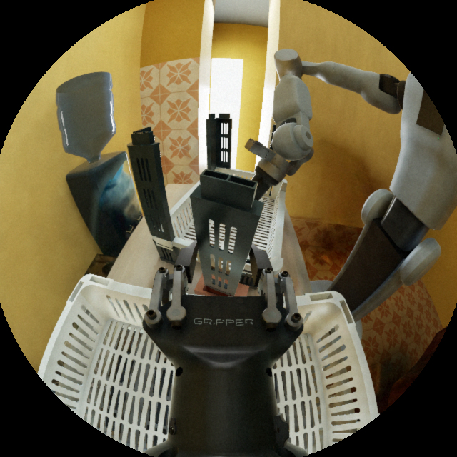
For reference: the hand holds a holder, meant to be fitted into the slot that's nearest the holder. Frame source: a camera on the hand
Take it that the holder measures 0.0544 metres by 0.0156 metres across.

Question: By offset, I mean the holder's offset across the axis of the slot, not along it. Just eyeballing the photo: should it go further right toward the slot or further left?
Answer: It should go further left.
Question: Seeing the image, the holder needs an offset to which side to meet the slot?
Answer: The left
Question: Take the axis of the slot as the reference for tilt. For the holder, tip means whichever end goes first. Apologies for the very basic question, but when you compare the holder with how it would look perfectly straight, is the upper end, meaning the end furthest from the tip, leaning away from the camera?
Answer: No
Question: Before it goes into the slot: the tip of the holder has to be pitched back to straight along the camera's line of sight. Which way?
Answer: Toward the lens
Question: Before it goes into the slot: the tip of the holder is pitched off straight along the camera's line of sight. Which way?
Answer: Away from the lens
